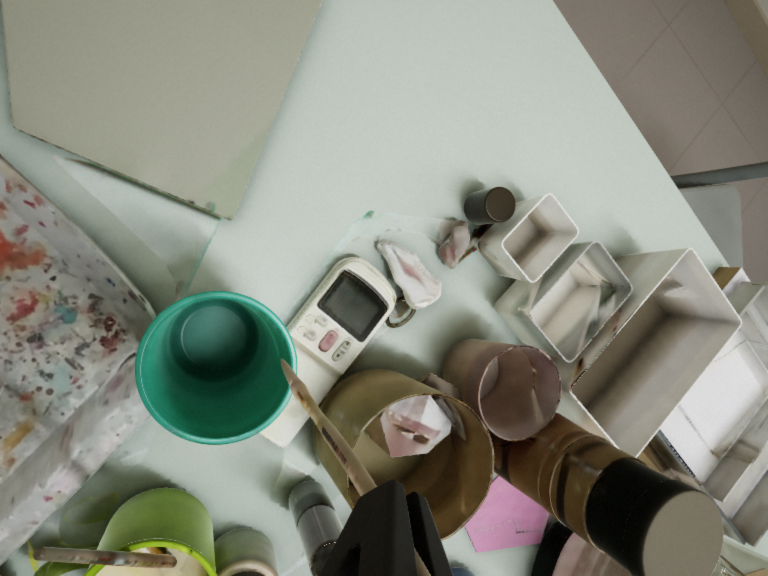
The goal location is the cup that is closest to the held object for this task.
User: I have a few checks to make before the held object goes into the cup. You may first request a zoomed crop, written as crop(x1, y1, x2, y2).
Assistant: crop(10, 80, 470, 540)
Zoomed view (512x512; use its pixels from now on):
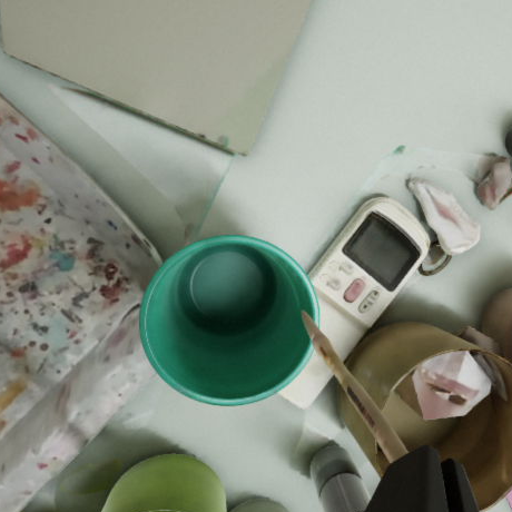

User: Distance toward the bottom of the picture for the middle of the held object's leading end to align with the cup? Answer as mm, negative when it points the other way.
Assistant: +4.7

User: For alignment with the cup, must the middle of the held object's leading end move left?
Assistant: yes

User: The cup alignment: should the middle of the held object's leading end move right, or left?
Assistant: left

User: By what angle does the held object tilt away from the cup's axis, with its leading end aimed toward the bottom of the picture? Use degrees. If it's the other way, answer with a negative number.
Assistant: -1

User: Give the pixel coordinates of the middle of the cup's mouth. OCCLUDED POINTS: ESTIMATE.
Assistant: (233, 321)

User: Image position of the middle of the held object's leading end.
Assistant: (304, 313)

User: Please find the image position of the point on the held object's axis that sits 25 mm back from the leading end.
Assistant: (311, 325)

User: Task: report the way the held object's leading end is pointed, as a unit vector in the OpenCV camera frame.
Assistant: [-0.31, -0.08, 0.95]

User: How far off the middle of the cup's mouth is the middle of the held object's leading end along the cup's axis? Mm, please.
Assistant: Unclear from nearly end-on: probably 8 to 39 mm. A look from the side would settle it.

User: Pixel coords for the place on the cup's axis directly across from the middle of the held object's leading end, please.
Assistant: (234, 327)

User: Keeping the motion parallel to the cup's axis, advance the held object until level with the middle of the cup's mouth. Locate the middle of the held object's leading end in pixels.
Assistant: (301, 308)

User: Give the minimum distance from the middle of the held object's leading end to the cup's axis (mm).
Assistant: 33.9
